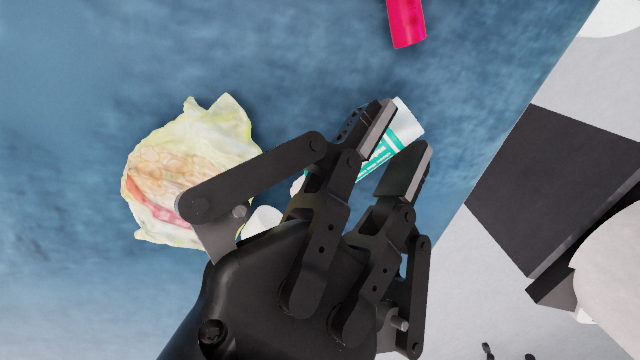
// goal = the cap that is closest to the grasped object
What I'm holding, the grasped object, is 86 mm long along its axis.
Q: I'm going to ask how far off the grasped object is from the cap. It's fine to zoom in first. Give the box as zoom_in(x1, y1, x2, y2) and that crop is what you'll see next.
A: zoom_in(240, 160, 350, 270)
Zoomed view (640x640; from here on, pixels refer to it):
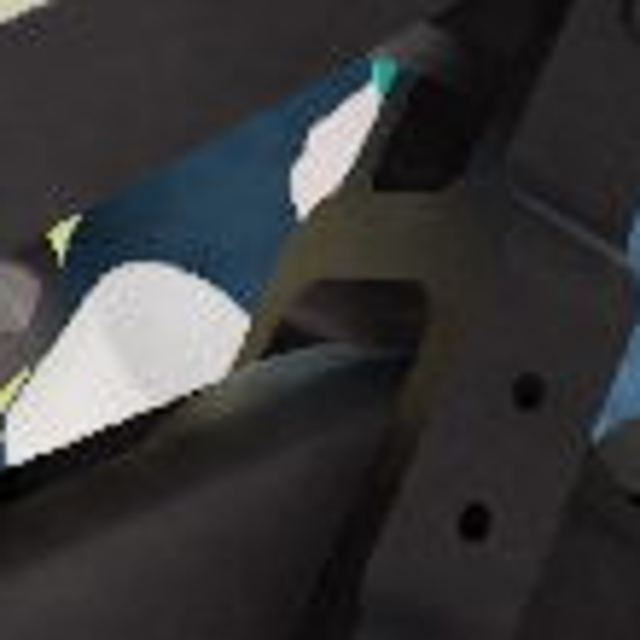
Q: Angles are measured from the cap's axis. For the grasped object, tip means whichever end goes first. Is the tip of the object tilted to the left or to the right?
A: The tip is tilted to the left.
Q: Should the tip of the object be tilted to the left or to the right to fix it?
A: The tip should be tilted to the right.
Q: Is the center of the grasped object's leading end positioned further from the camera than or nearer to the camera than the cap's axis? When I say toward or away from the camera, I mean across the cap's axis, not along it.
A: nearer
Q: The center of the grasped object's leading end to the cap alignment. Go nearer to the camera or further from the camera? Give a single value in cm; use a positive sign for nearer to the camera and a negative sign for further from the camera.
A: -0.34
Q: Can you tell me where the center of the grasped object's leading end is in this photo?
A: [348, 226]
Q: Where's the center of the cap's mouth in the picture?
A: [189, 340]
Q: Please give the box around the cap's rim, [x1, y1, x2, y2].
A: [106, 272, 268, 413]
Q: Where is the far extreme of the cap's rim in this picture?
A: [223, 300]
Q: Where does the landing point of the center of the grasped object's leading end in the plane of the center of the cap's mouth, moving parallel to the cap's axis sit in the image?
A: [219, 385]
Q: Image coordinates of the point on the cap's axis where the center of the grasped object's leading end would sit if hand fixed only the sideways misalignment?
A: [314, 181]
